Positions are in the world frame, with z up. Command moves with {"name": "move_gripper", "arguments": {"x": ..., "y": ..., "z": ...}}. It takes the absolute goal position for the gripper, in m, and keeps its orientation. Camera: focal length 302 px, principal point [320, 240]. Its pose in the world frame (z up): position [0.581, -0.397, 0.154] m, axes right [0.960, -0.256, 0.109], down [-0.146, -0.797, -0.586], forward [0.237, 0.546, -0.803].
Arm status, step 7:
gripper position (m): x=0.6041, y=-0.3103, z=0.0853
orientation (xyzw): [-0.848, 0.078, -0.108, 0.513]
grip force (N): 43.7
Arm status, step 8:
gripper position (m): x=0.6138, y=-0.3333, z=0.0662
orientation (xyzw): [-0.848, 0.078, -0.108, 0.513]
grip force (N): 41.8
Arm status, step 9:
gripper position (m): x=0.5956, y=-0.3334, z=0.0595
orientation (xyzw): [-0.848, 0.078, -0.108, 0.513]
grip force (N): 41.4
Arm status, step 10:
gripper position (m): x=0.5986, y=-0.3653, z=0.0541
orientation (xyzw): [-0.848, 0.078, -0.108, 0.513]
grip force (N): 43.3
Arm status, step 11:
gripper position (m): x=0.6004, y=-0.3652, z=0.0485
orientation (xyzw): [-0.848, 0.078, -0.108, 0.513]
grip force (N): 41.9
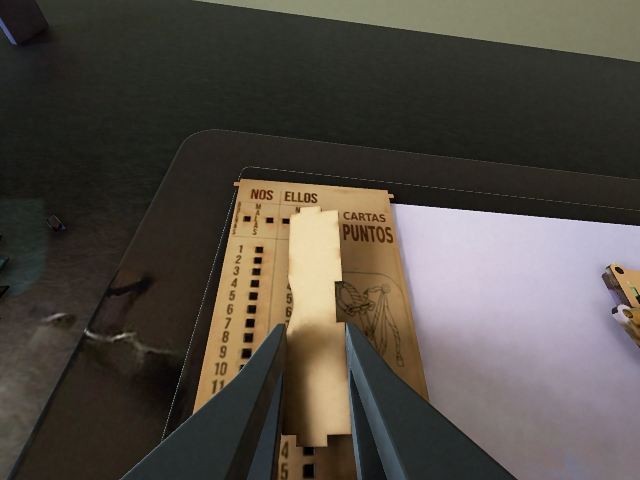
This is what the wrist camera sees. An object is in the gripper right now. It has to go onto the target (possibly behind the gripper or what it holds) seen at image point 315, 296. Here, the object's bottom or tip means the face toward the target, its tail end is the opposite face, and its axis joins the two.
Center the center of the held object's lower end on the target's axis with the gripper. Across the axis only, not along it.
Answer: {"name": "move_gripper", "arguments": {"x": 0.6037, "y": -0.3569, "z": 0.0485}}
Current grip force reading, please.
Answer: 41.9 N
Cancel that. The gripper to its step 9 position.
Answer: {"name": "move_gripper", "arguments": {"x": 0.5956, "y": -0.3334, "z": 0.0595}}
